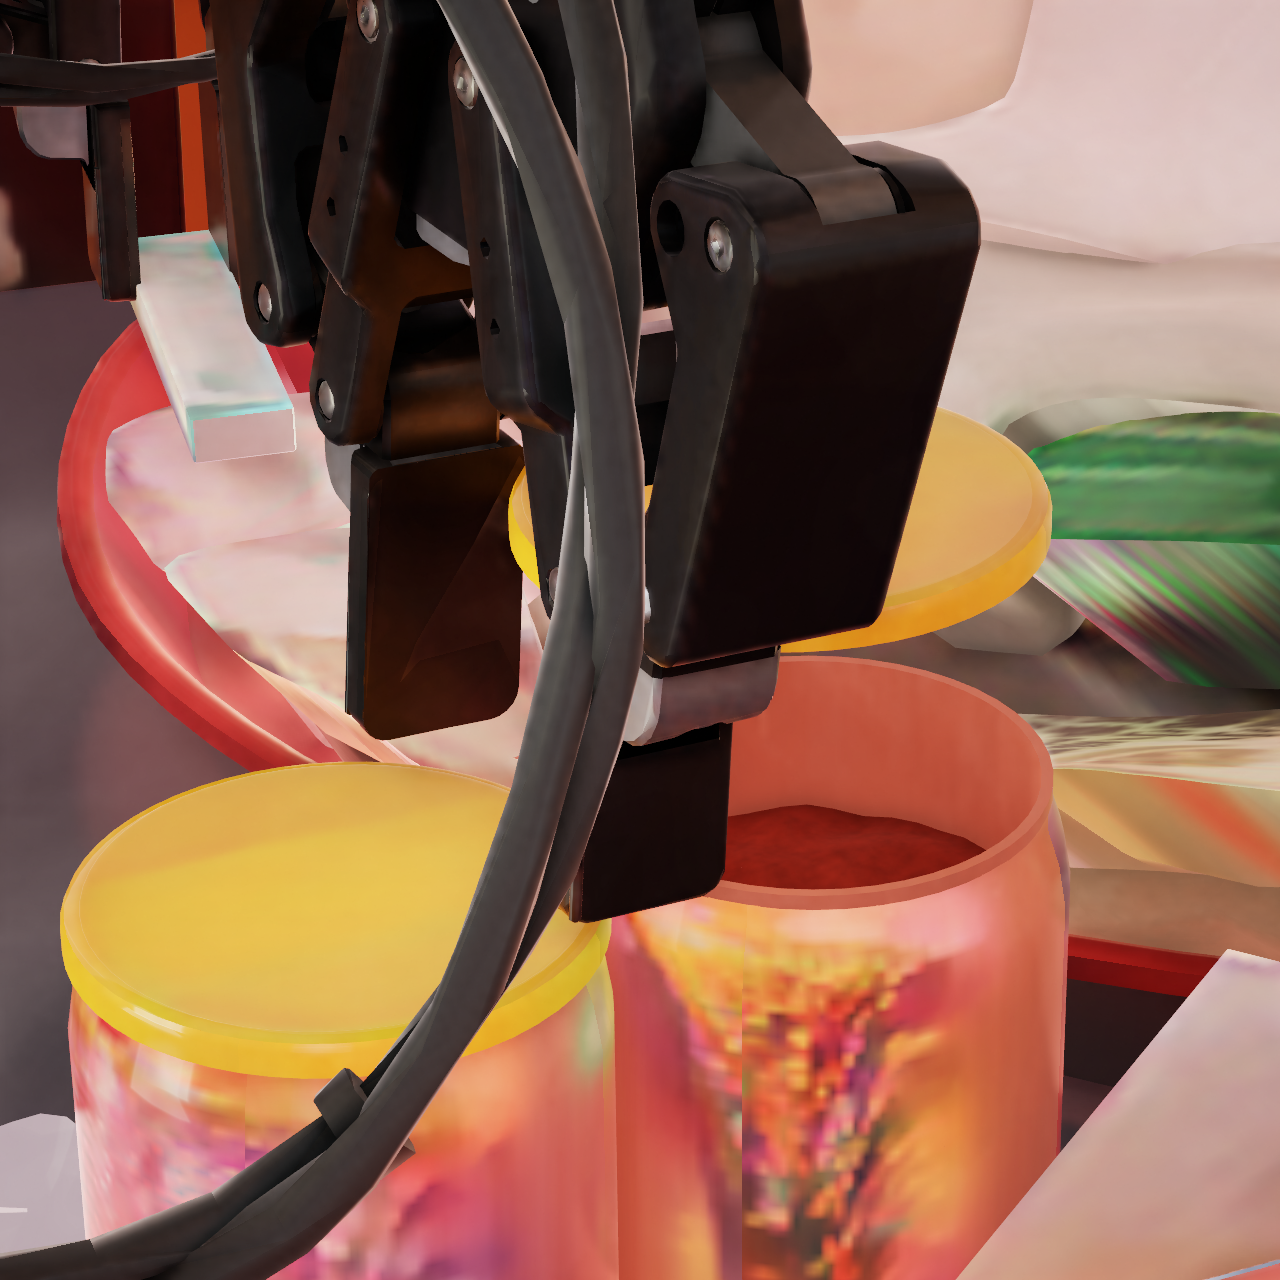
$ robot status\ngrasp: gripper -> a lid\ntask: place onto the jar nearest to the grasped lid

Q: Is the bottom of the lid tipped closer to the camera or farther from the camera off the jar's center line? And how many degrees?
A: 0.5 deg closer

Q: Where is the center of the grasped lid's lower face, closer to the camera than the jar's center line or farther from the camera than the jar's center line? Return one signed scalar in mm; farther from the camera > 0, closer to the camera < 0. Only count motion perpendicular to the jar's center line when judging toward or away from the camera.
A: -3

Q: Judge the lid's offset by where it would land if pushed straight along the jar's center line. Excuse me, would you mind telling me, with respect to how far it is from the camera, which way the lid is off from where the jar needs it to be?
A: Too near the camera

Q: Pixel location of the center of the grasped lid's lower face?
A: (779, 526)

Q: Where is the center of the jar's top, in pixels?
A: (810, 770)

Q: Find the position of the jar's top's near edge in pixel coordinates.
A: (811, 897)

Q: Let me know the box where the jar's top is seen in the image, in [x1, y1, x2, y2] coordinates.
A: [567, 655, 1054, 896]

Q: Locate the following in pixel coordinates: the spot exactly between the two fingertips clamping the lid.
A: (529, 821)

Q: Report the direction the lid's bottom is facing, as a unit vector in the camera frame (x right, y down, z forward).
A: [0.02, 0.89, 0.46]

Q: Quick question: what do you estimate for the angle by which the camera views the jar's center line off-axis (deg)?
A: 60.3

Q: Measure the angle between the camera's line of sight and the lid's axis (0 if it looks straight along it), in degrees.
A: 63.9

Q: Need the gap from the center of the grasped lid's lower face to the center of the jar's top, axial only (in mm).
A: 36

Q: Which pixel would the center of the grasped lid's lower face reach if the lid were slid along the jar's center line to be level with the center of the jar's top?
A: (779, 780)
